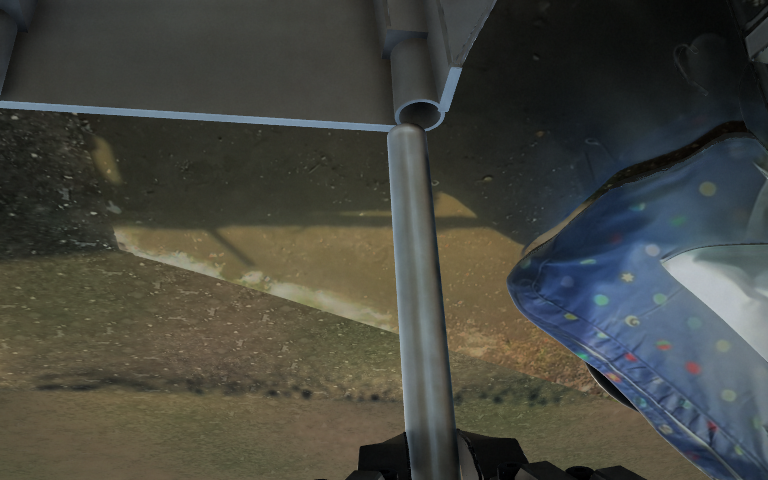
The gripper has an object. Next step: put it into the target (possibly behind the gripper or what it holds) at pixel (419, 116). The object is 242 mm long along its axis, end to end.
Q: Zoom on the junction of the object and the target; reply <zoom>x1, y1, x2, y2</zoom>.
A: <zoom>230, 80, 470, 320</zoom>
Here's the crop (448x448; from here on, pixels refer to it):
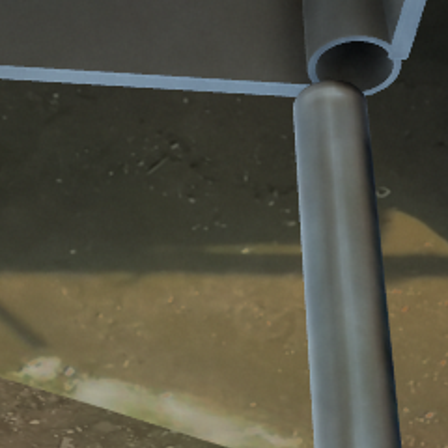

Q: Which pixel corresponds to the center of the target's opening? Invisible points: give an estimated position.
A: (354, 67)

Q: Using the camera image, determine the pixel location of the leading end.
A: (330, 105)

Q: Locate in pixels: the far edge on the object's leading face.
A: (332, 129)

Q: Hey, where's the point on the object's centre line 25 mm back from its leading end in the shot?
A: (338, 205)

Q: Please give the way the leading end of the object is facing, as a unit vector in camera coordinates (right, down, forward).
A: [-0.04, -0.81, 0.59]

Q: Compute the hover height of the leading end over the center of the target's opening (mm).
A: 6.9

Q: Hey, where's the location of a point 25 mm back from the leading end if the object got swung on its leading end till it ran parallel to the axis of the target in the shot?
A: (338, 210)

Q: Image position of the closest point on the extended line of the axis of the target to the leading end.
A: (356, 95)

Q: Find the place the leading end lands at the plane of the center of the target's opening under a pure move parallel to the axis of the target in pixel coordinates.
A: (327, 77)

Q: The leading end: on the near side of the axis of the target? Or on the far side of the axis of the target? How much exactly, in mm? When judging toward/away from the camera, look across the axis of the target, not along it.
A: 2.3 mm to the far side

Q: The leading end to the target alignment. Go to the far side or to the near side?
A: near side

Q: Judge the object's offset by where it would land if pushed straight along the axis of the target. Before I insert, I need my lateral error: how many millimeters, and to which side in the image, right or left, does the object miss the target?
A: 5.3 mm, left

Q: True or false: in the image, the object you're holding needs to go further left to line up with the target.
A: False

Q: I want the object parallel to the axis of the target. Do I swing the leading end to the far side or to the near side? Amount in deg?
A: 4° to the near side

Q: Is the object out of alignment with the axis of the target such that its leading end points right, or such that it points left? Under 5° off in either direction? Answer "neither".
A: neither

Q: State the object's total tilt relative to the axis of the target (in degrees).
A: 4
